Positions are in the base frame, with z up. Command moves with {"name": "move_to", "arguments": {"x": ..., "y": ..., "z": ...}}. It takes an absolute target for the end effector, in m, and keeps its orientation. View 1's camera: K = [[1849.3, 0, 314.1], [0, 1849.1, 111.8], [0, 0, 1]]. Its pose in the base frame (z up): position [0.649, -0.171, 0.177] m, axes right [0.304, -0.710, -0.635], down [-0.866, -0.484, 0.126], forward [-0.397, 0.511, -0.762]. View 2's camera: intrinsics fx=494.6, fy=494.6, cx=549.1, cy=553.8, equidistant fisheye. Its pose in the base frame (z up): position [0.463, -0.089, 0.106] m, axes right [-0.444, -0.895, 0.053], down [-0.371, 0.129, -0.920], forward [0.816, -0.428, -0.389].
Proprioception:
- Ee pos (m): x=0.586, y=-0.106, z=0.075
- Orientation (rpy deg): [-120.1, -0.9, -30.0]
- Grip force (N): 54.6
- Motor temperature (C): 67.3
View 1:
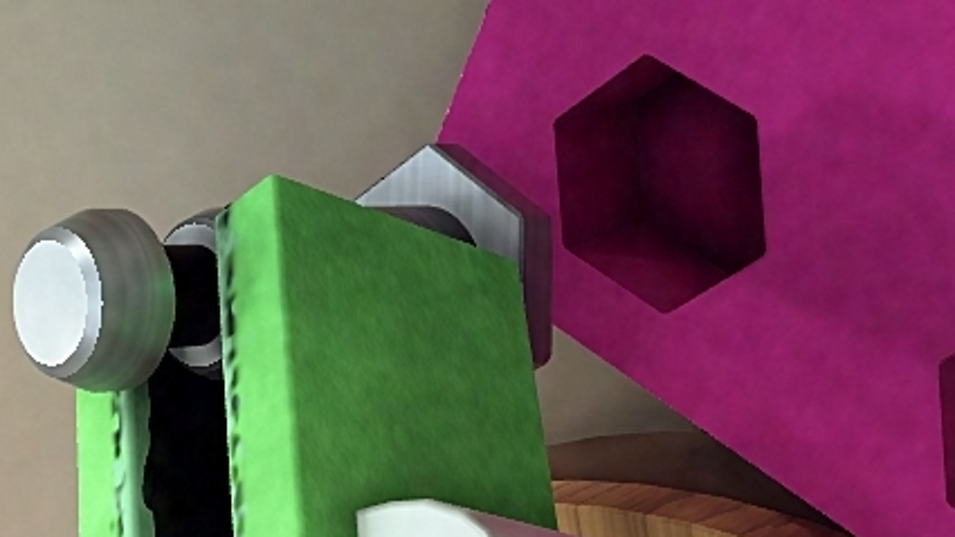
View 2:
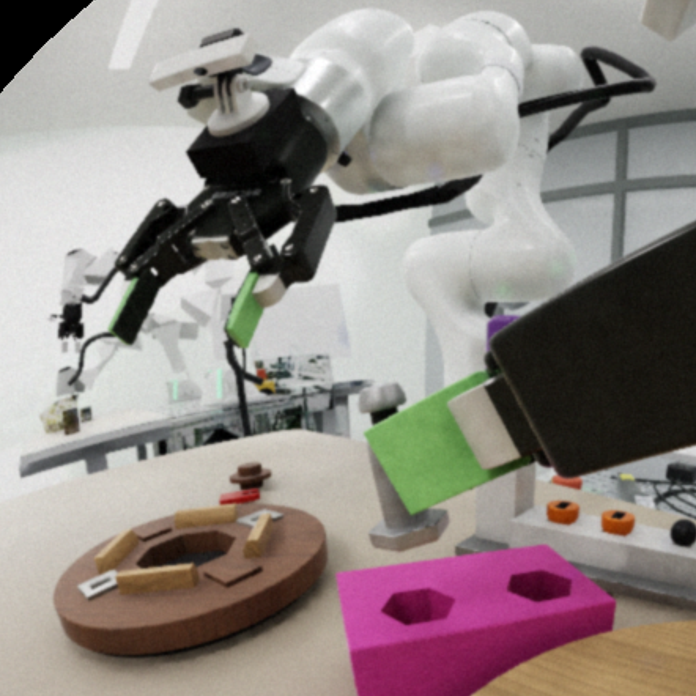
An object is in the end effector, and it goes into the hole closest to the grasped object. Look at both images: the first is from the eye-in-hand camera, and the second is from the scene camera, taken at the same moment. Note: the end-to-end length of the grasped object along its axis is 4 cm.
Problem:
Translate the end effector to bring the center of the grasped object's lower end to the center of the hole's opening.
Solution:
{"name": "move_to", "arguments": {"x": 0.592, "y": -0.108, "z": 0.052}}

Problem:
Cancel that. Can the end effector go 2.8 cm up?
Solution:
{"name": "move_to", "arguments": {"x": 0.586, "y": -0.106, "z": 0.103}}
